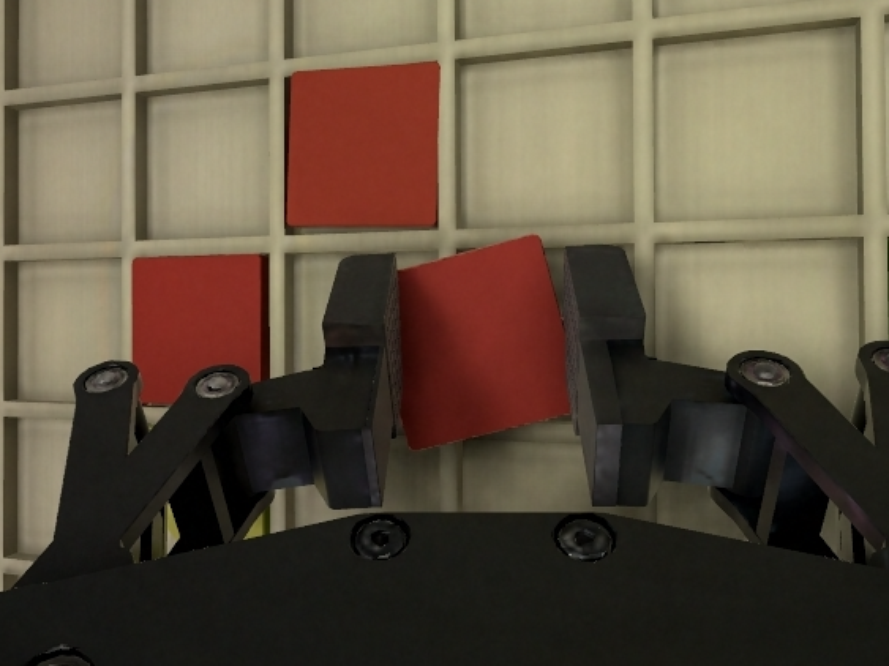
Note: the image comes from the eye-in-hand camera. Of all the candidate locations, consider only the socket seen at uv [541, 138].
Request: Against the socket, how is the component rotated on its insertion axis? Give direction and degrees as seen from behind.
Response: Anticlockwise 14°
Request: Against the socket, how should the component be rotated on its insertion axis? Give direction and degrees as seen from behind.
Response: Clockwise 14°
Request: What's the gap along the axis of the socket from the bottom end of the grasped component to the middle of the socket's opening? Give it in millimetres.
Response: Hard to tell from nearly end-on: probably 0 to 12 mm. A side view would help.
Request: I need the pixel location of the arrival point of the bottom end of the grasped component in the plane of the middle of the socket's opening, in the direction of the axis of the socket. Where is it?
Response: (482, 339)
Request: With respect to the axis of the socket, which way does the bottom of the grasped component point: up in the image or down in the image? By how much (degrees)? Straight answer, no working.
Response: Up, 7°
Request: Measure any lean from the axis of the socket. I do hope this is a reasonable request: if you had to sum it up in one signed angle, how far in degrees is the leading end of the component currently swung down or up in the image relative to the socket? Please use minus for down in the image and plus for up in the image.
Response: +7°
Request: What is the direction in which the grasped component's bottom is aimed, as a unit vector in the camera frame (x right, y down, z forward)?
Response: [0.11, -0.12, 0.99]
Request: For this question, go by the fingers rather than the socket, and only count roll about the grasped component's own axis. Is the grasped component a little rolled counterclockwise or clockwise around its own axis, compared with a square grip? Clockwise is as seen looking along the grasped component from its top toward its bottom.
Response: Counterclockwise
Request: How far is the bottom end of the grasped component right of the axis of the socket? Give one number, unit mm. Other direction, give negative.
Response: -9
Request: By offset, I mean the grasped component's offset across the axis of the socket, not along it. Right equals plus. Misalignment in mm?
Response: -9 mm
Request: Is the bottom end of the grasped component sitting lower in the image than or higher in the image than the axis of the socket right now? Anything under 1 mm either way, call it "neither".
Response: Lower
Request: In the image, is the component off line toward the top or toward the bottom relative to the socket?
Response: Toward the bottom
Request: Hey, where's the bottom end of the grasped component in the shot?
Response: (473, 341)
